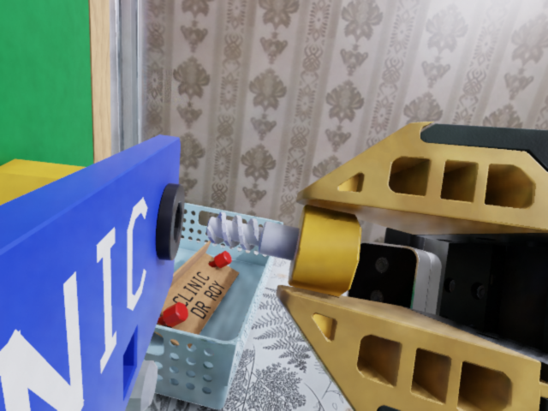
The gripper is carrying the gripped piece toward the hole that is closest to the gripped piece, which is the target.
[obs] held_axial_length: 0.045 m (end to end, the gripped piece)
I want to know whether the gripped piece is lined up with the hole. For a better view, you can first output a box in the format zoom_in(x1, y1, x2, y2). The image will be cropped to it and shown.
zoom_in(160, 120, 340, 300)
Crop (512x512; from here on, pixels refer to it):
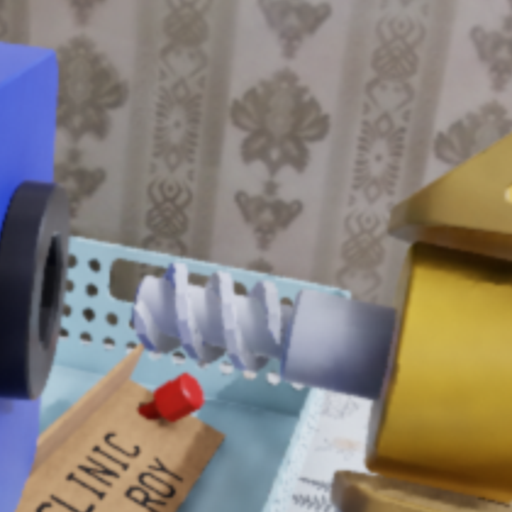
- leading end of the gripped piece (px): [139, 301]
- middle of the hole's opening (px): [51, 290]
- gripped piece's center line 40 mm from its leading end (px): [493, 377]
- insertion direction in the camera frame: [-0.98, -0.11, -0.15]
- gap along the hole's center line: 9.7 mm
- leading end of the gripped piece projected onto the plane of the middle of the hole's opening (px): [49, 293]

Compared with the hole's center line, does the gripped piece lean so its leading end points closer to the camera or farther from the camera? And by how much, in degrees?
farther, 10°

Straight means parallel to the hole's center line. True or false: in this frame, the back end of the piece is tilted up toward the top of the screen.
False

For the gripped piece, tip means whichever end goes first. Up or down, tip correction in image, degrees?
Down 7°
